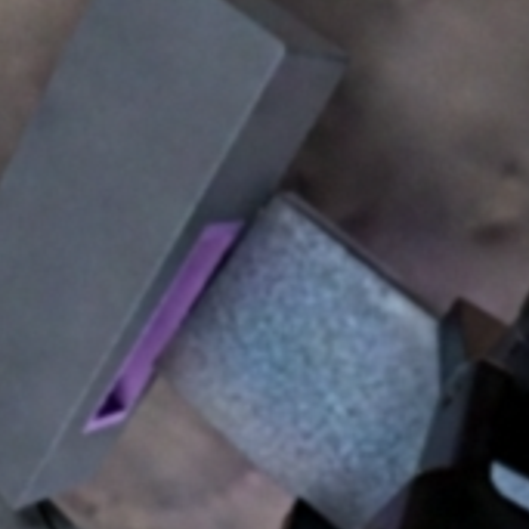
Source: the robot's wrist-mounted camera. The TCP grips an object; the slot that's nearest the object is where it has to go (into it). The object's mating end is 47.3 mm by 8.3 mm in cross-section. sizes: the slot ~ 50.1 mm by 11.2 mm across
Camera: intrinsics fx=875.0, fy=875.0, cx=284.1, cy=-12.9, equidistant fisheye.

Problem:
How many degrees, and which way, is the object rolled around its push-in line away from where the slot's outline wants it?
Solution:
5° clockwise.
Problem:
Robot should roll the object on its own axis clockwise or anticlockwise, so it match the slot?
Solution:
anticlockwise
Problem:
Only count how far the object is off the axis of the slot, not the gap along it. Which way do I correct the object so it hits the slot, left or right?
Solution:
left
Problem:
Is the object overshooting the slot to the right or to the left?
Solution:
right
